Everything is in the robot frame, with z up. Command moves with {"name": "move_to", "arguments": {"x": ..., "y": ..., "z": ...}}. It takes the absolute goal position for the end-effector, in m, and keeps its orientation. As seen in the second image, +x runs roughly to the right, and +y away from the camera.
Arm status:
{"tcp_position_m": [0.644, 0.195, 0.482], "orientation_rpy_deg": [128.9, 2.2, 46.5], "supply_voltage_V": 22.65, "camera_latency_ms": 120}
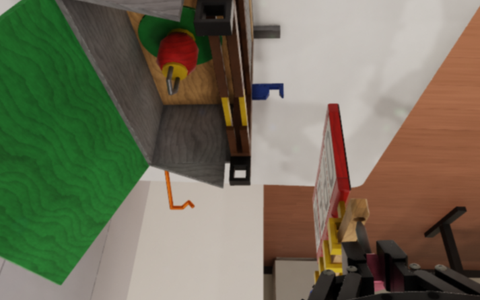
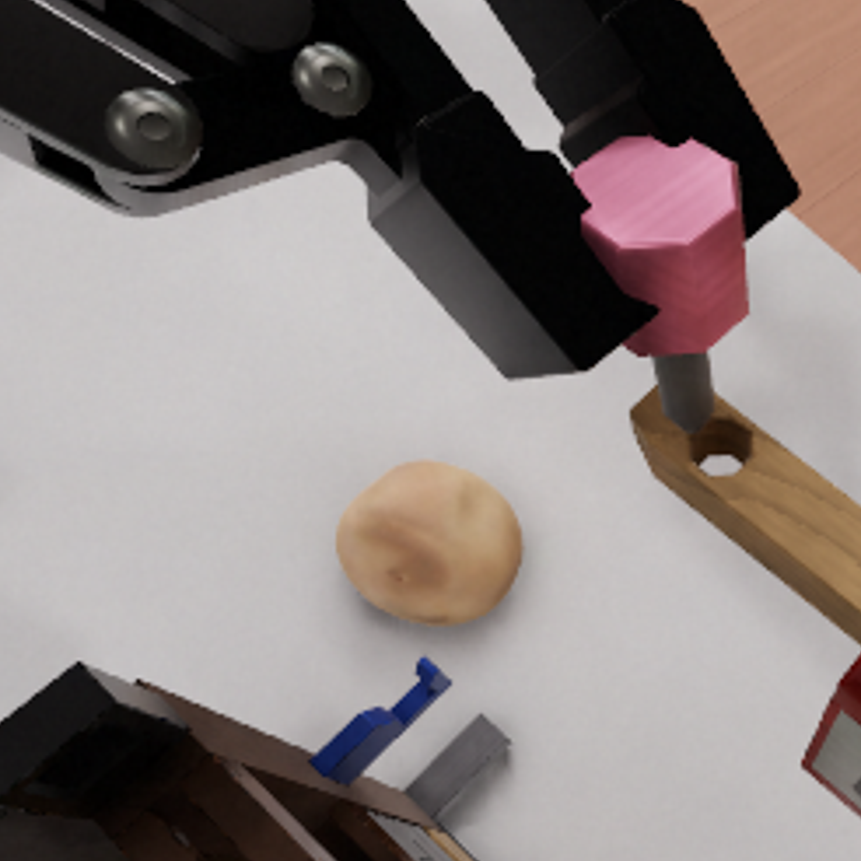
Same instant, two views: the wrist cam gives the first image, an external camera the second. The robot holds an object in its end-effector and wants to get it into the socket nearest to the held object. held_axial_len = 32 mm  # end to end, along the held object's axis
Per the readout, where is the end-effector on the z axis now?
0.482 m
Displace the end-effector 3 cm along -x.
{"name": "move_to", "arguments": {"x": 0.614, "y": 0.195, "z": 0.482}}
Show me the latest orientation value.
[128.9, 2.2, 46.5]
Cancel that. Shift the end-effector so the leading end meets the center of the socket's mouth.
{"name": "move_to", "arguments": {"x": 0.647, "y": 0.194, "z": 0.480}}
